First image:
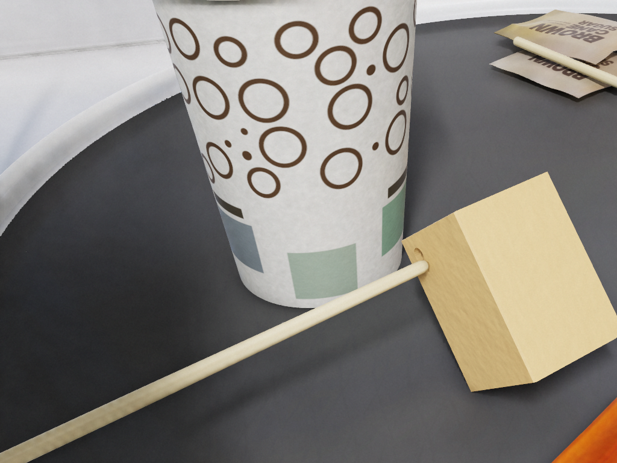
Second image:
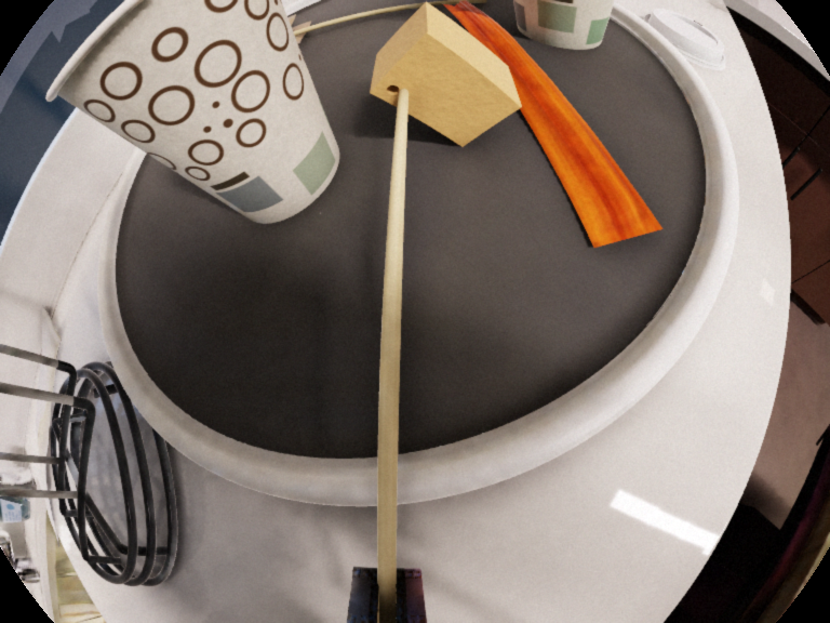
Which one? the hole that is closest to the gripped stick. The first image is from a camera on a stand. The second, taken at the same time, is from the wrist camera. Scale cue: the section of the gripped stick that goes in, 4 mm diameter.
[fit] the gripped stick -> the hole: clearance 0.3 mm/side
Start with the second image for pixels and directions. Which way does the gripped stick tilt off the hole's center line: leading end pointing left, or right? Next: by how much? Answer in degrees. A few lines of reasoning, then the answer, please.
Leading end at (403, 90)
50 mm back along its center line: (397, 196)
If it were straight, that would be at (399, 193)
The difference has a component of 1.7 px left
At about 3.55 px/mm, that's 1.7 / 3.55 = 0.5 mm
Its back end leans asin(0.5 / 50) = 1° that way, so its leading end points right
=> Right, 1°
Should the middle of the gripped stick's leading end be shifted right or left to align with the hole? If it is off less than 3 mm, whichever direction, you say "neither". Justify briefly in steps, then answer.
Leading end at (403, 90), hole at (392, 90)
Gap along the axis ≈ 0.3 mm
Pushed straight in, it lands at (403, 90)
Its miss has a component of 10.9 px right
Scale that way ≈ 2.72 px/mm
Offset = 10.9 / 2.72 = 4.0 mm
=> Left
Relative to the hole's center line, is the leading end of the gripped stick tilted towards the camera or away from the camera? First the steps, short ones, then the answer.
If it were straight, the gripped stick would be seen about 35° from end-on
It's seen about 37° from end-on
Its back end leans 37 - 35 = 2° away from the camera, so its leading end points towards the camera
=> Towards
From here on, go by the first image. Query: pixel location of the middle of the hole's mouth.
(419, 255)
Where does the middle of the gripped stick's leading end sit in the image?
(426, 264)
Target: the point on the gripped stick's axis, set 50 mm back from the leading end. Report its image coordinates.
(273, 336)
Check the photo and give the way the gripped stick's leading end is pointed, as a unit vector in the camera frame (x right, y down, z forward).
[0.86, -0.37, 0.36]
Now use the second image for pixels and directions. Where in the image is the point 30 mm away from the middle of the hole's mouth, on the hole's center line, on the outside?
(388, 143)
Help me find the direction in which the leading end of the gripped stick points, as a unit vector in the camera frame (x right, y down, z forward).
[0.02, -0.97, 0.25]
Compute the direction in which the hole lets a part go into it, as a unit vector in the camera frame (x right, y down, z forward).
[0.01, -0.96, 0.28]
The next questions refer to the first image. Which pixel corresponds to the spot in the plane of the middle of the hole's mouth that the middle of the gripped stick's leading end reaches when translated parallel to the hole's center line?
(427, 264)
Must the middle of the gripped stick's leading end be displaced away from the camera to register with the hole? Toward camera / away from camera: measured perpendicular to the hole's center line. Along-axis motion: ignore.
Yes
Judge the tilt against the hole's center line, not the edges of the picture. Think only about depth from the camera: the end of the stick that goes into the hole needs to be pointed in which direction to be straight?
Away from the camera
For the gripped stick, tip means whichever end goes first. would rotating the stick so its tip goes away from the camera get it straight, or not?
yes
